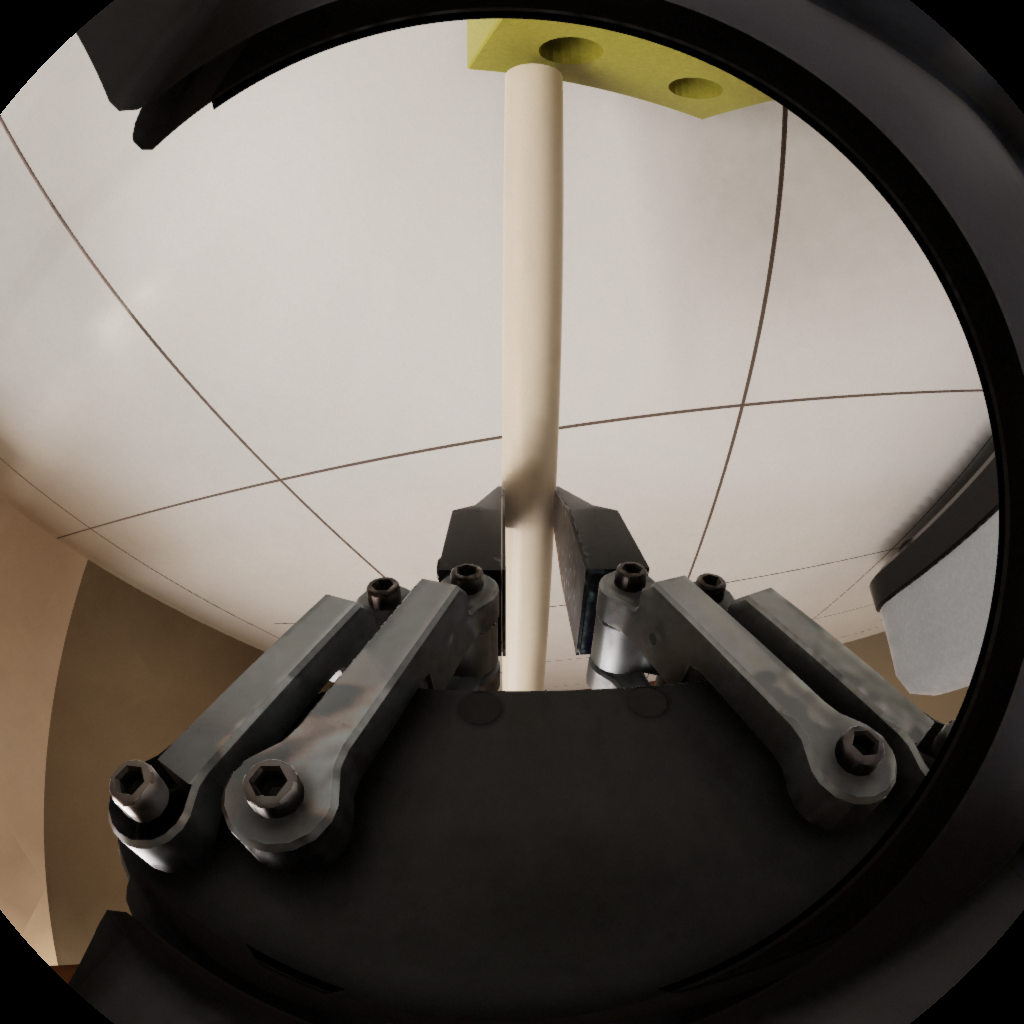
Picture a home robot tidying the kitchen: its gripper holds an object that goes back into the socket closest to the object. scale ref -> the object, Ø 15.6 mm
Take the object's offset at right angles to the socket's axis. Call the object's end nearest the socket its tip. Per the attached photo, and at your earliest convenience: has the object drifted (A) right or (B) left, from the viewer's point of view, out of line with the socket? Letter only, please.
B
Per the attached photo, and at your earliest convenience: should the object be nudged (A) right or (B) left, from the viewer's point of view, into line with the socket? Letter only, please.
A
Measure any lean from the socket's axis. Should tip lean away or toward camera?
toward
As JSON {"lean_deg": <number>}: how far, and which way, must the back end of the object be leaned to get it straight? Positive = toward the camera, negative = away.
{"lean_deg": -5.6}
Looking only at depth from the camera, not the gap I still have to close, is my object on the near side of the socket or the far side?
It's on the far side.
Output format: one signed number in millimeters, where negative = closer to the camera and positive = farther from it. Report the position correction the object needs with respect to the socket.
-1
